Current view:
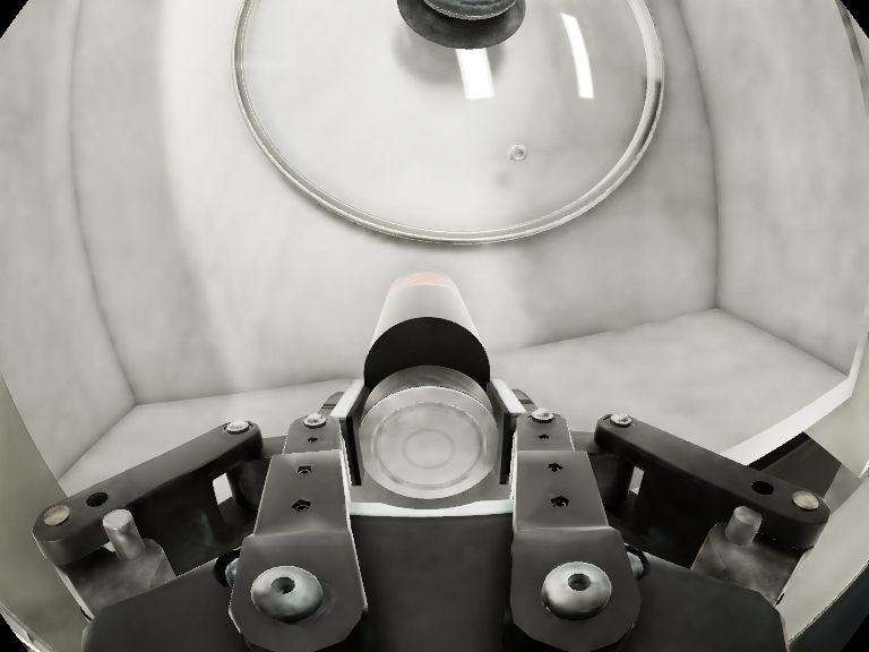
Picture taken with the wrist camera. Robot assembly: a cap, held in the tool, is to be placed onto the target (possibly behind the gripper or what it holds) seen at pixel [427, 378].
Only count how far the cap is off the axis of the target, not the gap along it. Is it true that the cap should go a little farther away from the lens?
No
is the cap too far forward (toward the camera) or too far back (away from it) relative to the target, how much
too far back, 11.6 mm
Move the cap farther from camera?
No
